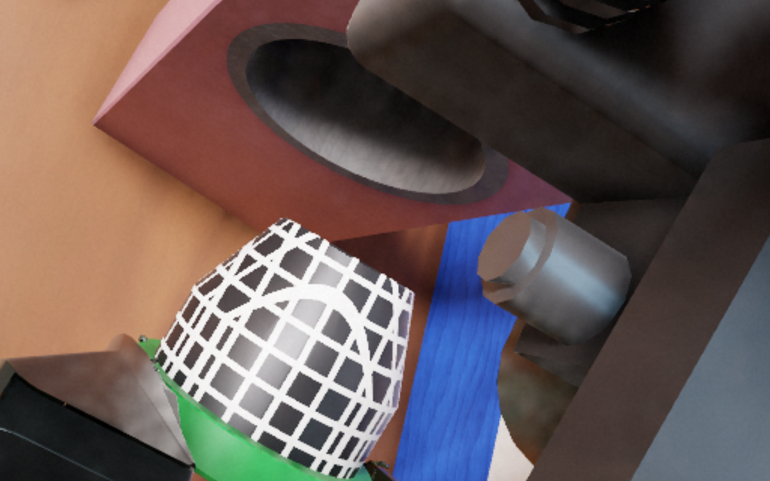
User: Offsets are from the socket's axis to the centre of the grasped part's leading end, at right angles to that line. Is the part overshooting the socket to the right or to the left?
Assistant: right
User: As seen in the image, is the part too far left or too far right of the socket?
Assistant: Too far right
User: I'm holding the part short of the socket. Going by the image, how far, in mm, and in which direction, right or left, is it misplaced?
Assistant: 8.3 mm, right
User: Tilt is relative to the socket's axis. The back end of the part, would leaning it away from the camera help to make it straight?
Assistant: No
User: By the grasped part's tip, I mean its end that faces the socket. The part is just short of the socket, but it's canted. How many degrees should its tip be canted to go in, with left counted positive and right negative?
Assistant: +3.7°
